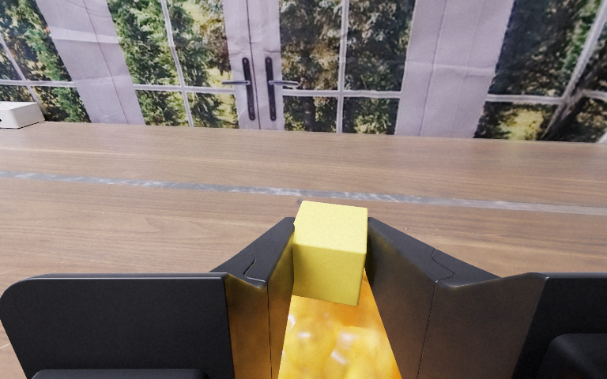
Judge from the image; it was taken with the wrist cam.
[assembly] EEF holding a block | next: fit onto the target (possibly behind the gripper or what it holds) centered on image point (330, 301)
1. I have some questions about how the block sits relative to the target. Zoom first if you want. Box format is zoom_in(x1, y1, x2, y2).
zoom_in(280, 180, 450, 350)
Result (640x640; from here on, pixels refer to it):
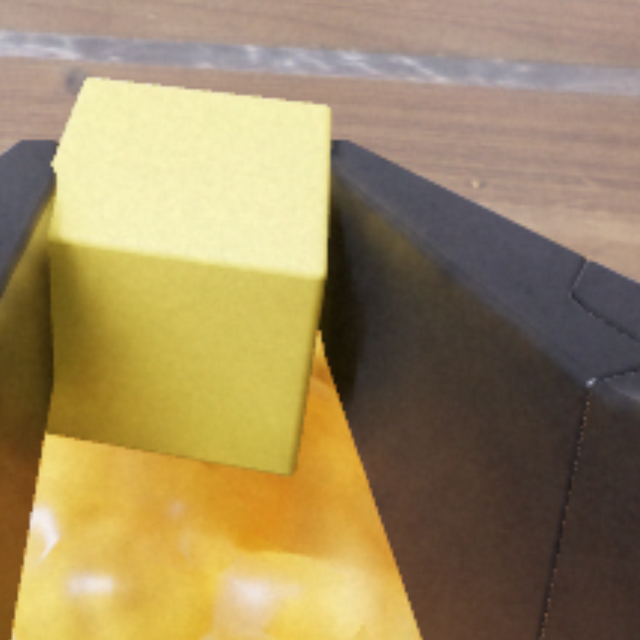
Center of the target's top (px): (190, 459)
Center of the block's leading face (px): (178, 358)
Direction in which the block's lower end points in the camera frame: [-0.01, 0.86, 0.50]
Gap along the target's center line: 11 mm
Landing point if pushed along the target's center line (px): (174, 435)
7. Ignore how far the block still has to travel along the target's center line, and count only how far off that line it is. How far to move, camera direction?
3 mm toward the camera.
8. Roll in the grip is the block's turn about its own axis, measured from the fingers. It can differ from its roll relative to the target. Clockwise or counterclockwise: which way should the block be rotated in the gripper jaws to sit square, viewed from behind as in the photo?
Counterclockwise
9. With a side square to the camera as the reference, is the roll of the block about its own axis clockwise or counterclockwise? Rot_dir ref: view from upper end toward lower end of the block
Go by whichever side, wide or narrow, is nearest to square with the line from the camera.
Clockwise
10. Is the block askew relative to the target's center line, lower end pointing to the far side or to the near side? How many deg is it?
1 degree to the far side
